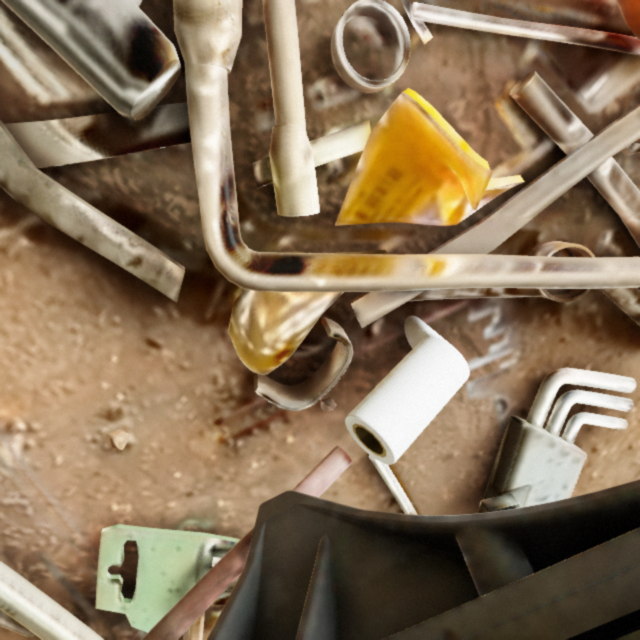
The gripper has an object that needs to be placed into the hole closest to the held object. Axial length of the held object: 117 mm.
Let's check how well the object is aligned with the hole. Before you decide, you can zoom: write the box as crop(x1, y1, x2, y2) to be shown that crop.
crop(310, 370, 420, 480)
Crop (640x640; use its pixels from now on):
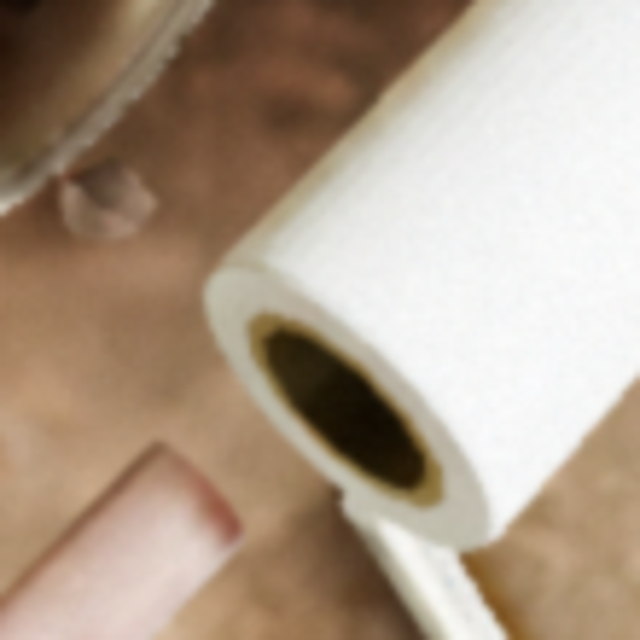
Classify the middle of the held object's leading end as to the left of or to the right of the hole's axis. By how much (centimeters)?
left, 0.31 cm
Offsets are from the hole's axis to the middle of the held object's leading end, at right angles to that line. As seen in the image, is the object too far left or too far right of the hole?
Too far left
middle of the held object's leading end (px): (197, 490)
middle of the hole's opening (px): (344, 410)
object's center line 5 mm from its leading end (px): (138, 550)
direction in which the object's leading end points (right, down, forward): [0.71, -0.60, 0.37]
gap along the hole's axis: 1.01 cm
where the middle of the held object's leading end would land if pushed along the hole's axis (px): (307, 373)
